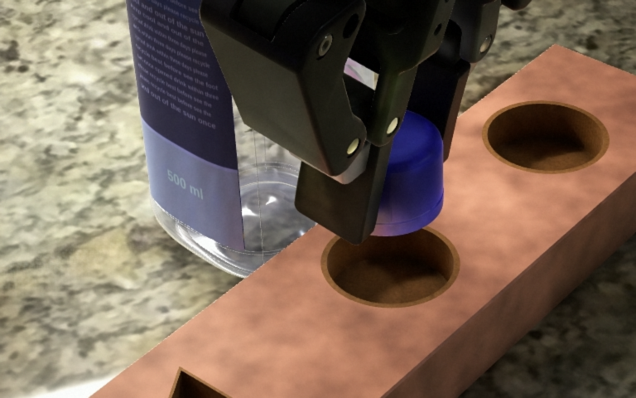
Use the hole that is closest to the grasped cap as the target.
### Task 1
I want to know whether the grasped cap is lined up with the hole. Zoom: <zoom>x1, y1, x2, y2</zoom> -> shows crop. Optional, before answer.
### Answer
<zoom>280, 118, 560, 398</zoom>
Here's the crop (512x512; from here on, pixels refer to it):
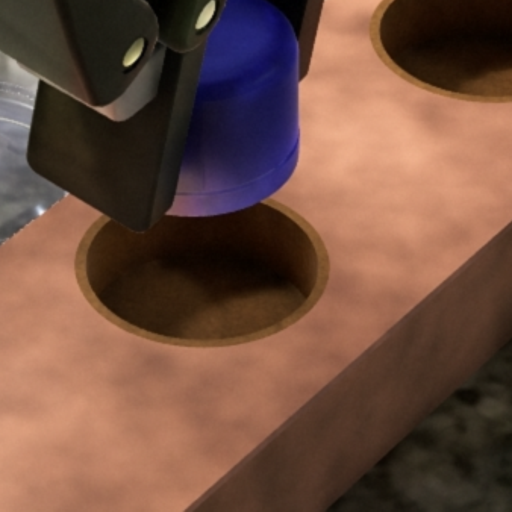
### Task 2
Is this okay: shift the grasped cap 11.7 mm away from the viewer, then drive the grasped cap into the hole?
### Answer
Yes. It's already straight, so go ahead.
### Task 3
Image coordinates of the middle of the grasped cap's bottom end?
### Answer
[193, 152]
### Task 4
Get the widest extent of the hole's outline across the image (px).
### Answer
232
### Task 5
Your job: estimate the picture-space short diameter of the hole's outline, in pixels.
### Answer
147
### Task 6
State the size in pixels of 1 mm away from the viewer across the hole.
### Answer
4.1
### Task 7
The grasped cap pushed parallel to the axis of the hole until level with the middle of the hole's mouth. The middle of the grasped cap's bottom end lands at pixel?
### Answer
[192, 312]
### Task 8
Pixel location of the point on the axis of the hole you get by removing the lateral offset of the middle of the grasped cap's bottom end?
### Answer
[203, 104]
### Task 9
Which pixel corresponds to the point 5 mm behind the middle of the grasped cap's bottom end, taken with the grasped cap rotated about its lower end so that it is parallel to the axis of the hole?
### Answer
[193, 124]
